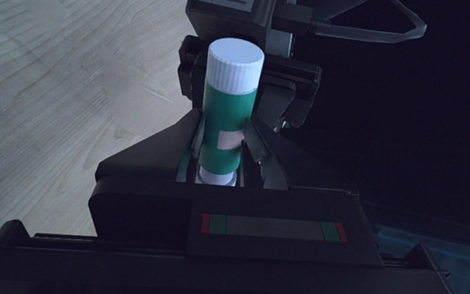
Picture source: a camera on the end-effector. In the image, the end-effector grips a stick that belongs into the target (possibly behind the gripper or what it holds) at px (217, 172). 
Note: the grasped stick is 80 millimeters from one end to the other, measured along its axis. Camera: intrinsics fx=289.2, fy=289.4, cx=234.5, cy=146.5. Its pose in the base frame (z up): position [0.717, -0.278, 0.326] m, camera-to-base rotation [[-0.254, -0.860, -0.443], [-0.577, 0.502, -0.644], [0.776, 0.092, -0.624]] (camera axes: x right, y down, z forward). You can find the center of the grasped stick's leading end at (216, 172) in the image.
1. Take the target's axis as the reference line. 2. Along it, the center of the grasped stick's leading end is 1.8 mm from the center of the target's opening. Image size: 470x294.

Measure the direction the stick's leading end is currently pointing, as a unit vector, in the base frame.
[-0.88, -0.01, -0.48]
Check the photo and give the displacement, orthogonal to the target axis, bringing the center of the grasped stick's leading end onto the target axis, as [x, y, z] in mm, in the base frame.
[0.4, -1.6, -0.7]
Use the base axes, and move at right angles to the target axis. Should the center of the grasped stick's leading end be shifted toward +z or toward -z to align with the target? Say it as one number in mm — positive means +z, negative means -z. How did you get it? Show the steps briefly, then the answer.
Move to the right ≈ 0.2 mm, along [-0.42, -0.51, 0.75]
Move further from the camera ≈ 1.8 mm, along [0.25, -0.86, -0.45]
z: 0.2 × 0.75 + 1.8 × -0.45 = -0.7 mm
Answer: -0.7
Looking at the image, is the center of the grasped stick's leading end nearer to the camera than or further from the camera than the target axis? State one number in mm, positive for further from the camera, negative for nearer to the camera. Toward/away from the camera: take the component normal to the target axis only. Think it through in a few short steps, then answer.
Leading end at (216, 172), target at (217, 172)
Gap along the axis ≈ 1.8 mm
Pushed straight in, it lands at (216, 174)
Its miss has a component of 2.2 px nearer to the camera
Scale that way ≈ 1.24 px/mm
Offset = 2.2 / 1.24 = 1.8 mm
Answer: -1.8
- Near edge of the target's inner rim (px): (214, 186)
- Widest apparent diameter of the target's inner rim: 35 px
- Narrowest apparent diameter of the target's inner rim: 26 px
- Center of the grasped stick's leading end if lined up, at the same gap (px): (217, 170)
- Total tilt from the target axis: 0°
